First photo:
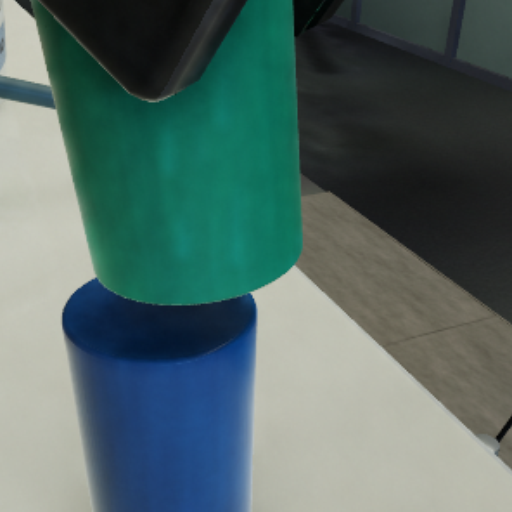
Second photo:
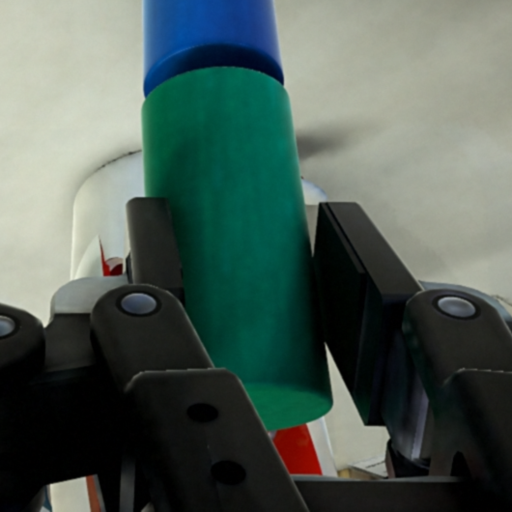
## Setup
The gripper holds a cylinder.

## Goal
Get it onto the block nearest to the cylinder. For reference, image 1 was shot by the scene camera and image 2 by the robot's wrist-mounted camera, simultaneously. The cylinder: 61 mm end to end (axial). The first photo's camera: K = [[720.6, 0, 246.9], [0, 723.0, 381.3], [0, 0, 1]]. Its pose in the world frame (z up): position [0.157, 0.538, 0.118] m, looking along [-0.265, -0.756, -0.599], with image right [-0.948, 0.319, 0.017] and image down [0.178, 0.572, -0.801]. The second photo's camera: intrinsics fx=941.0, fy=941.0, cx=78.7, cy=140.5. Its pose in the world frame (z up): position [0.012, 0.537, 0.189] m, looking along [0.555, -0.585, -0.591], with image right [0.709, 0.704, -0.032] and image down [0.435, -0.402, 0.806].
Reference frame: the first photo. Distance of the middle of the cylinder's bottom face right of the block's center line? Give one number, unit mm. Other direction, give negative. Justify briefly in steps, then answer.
Leading end at (198, 254), block at (160, 306)
Gap along the axis ≈ 9.8 mm
Pushed straight on, it lands at (200, 313)
Its miss has a component of 39.6 px right
Scale that way ≈ 6.64 px/mm
Offset = 39.6 / 6.64 = 6.0 mm
Answer: 6.0
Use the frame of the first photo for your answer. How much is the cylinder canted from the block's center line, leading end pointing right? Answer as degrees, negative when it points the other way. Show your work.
Leading end at (198, 254)
20 mm back along its center line: (178, 109)
If it were straight, that would be at (194, 109)
The difference has a component of 15.9 px left
At about 7.98 px/mm, that's 15.9 / 7.98 = 2.0 mm
Its rear end leans asin(2.0 / 20) = 6° that way, so its leading end points right
Answer: 6
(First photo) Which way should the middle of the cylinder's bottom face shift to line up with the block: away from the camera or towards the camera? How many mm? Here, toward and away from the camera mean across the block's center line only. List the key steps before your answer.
The first photo: leading end at (198, 254), block at (160, 306)
The second photo: leading end at (214, 107), block at (213, 90)
Let g be the gap along the axis, d the offset away from the first photo's camera, and s the offset to the right in the first photo
s ≈ 6.0 mm
In the first photo it looks 7.0 mm out along the axis: 0.86 g + 0.51 d - 0.02 s = 7.0
In the second photo it looks 0.0 mm across the axis (right is positive): -0.92 d - 0.39 s = 0.0
Solving: g = 9.8 mm, d = -2.5 mm
Answer: Away, 2.5 mm
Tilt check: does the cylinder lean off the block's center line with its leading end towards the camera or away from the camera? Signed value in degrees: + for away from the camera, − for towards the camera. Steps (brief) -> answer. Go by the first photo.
If it were straight, the cylinder would be seen about 63° from end-on
It's seen about 64° from end-on
Its rear end leans 64 - 63 = 1° away from the camera, so its leading end points towards the camera
Answer: -1
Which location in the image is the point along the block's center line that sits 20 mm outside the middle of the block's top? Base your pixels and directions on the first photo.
(151, 178)
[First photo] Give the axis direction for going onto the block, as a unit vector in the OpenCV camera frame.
[-0.02, 0.80, 0.60]
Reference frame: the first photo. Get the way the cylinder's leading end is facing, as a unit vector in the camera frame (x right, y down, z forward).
[0.08, 0.80, 0.59]
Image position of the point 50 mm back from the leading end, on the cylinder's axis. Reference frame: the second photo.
(237, 350)
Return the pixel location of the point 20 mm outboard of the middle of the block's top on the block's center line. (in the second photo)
(218, 168)
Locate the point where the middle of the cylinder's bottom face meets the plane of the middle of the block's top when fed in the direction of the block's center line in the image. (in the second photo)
(212, 70)
